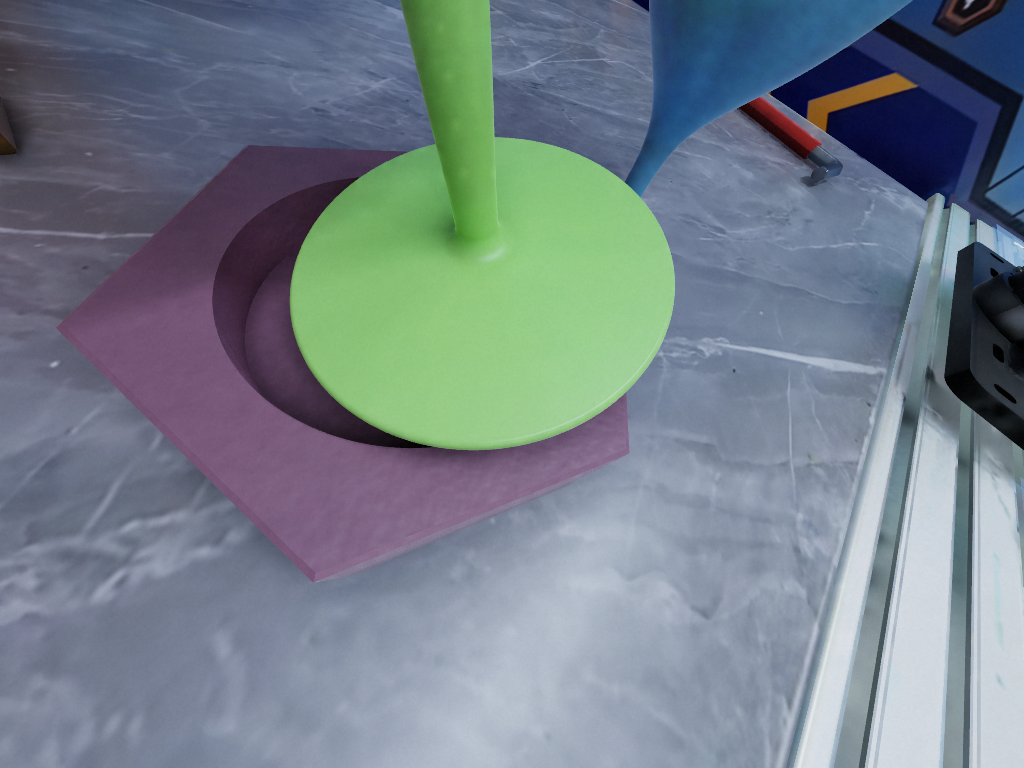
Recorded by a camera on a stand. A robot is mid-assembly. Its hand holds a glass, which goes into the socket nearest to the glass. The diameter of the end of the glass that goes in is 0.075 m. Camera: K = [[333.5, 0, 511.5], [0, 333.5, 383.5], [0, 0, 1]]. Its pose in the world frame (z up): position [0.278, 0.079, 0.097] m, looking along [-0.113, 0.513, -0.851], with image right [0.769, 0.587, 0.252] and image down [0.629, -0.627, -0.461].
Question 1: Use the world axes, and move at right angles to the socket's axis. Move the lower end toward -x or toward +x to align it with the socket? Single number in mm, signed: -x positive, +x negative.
12.2

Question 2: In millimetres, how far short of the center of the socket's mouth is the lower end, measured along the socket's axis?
12.4 mm

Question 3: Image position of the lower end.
(482, 266)

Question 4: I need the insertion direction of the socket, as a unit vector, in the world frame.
[0.00, 0.00, -1.00]

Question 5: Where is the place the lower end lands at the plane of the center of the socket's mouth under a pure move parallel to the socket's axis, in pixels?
(473, 306)

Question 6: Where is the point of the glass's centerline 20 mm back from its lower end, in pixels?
(469, 170)

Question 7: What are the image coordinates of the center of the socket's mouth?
(421, 284)

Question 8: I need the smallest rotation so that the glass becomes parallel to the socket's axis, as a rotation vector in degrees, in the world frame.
[-14, 9, 0]

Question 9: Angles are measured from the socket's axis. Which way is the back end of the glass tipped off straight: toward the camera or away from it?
The back end is tipped toward the camera.

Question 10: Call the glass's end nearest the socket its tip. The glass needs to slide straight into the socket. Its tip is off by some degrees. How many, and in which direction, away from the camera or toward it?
6.4 degrees, away from the camera.

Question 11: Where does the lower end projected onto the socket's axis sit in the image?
(422, 239)

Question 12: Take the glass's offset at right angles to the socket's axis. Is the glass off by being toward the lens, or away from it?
Toward the lens, 3.9 mm.

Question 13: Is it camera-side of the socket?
Yes.

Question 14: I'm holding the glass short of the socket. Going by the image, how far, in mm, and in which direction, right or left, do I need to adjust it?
12.3 mm, left
